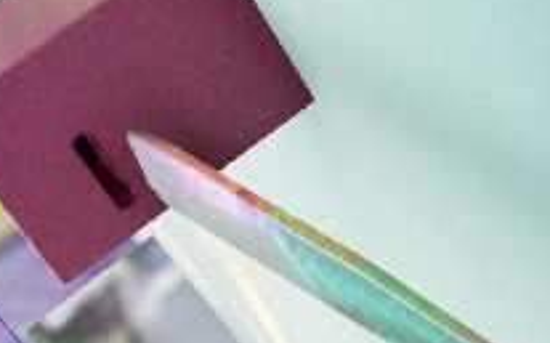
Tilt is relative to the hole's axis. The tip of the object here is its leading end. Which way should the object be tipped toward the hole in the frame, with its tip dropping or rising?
rising
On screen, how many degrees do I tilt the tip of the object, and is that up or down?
5.0°, up
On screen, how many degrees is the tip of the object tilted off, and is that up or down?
5.0°, down
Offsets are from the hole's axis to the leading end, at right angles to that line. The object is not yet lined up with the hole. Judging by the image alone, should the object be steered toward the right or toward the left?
Toward the left
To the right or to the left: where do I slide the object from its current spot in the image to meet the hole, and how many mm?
To the left, 5.2 mm
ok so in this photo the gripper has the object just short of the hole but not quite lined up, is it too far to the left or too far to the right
too far to the right
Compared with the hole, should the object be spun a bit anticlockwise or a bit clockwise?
anticlockwise
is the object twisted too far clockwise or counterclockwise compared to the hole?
clockwise
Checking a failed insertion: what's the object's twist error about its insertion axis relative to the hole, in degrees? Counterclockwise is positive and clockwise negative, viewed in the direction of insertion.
-9.8°
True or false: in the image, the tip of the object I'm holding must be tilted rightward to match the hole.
True
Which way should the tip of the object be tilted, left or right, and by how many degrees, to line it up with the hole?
Right, 2.6 degrees
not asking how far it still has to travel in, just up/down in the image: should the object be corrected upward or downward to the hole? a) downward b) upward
a
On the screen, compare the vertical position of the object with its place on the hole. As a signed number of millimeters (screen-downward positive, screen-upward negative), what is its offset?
-2.1 mm
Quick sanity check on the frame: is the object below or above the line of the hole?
Above
